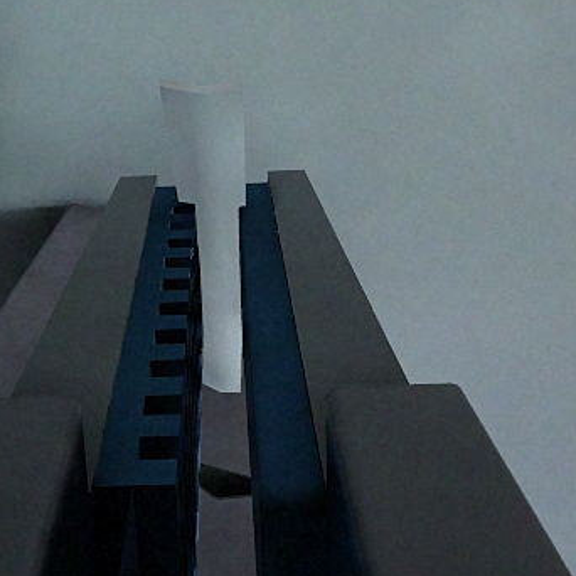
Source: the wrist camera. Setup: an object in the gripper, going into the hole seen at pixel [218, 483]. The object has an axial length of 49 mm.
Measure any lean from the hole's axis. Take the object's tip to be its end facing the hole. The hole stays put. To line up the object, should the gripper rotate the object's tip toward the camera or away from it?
Rotate the tip 13° toward the camera.
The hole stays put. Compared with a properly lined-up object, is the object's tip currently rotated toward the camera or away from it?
The tip is rotated 13° away from the camera.
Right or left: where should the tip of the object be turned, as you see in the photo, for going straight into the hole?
left
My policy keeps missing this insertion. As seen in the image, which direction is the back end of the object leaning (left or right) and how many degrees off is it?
Left, 3 degrees
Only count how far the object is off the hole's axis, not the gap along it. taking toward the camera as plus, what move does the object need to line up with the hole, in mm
+8 mm
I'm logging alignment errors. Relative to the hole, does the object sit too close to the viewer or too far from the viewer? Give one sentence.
It sits too far from the viewer.
